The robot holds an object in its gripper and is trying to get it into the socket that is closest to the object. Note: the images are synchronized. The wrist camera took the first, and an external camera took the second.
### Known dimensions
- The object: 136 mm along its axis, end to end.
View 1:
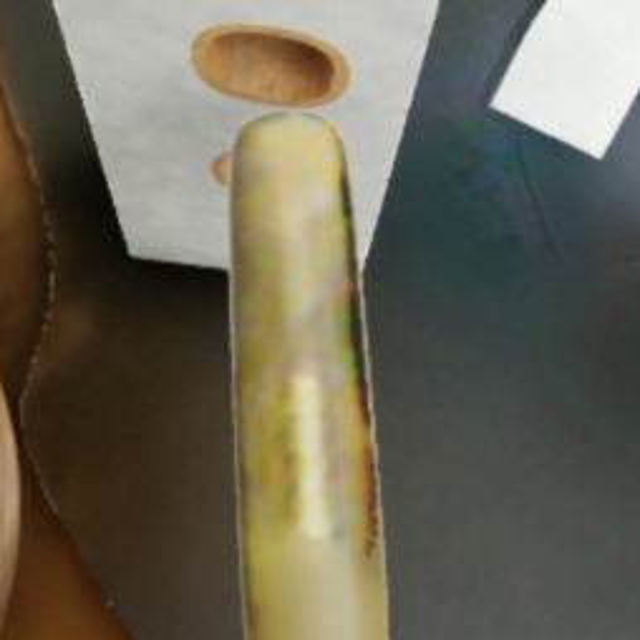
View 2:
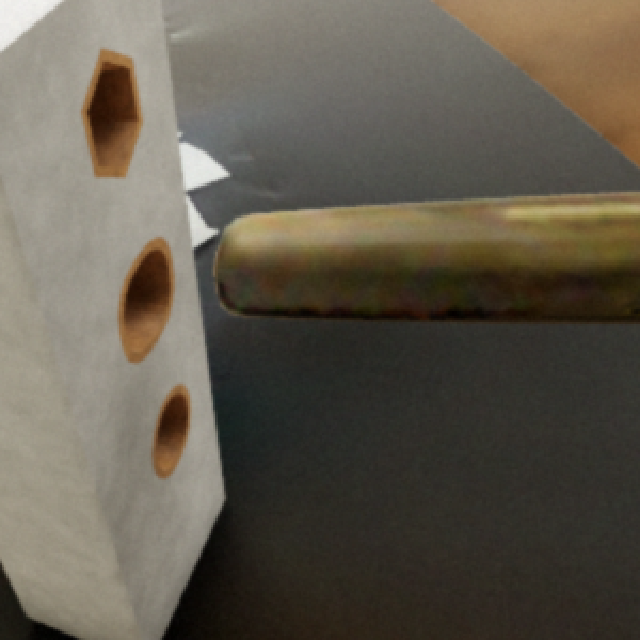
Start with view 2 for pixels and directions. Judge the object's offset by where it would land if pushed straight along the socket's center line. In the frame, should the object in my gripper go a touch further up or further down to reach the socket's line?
down
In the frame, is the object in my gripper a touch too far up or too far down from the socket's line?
up
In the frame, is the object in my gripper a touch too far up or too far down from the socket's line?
up
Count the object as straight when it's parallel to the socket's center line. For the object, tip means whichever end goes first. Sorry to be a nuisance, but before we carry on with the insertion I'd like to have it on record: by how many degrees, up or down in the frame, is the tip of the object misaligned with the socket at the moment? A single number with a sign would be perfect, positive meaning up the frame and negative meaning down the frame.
-5.8°
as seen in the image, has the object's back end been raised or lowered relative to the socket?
it's been raised.
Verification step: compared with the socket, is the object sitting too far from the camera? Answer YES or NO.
NO
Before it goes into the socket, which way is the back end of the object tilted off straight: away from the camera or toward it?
The back end is tilted 7.4° away from the camera.
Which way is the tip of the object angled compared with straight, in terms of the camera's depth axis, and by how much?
Toward the camera, 7.4°
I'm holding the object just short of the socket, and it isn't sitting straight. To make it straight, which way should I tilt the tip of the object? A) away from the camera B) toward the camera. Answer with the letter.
A
